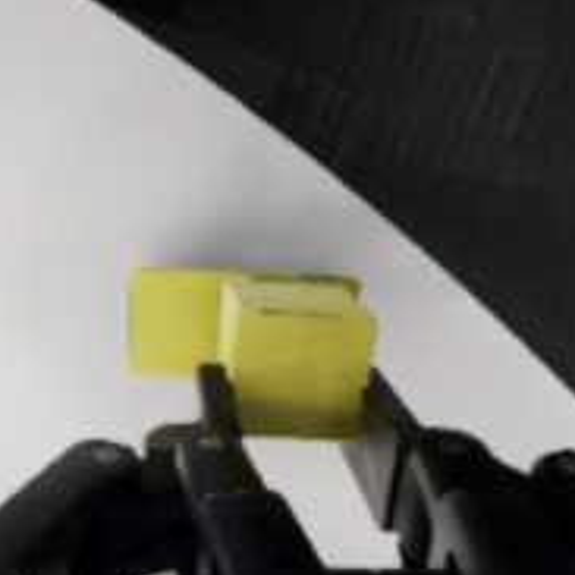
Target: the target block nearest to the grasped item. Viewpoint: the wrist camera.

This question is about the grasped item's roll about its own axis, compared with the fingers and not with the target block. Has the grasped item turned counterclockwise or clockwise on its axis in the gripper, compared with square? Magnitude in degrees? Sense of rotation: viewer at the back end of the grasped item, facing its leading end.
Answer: 2.0 degrees clockwise
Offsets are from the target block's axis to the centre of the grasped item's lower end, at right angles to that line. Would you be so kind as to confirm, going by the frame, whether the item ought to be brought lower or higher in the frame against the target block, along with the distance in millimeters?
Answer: Higher, 2.7 mm
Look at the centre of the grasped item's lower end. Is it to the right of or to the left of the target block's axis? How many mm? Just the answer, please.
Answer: 8.6 mm right
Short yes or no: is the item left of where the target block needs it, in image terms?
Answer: No
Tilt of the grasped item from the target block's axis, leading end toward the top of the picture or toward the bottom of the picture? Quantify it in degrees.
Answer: 13.4 degrees up
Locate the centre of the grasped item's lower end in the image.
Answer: (279, 339)
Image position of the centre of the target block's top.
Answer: (242, 327)
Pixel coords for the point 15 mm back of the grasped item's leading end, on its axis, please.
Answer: (289, 359)
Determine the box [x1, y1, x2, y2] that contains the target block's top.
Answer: [125, 265, 362, 388]
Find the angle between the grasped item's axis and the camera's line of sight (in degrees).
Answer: 20.5
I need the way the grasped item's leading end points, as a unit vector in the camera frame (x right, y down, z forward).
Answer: [0.03, -0.32, 0.95]
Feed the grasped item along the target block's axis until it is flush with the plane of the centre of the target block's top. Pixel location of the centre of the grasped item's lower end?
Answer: (275, 337)
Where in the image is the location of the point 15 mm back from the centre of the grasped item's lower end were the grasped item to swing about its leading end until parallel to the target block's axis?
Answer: (289, 345)
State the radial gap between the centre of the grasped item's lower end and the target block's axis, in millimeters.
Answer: 9.0
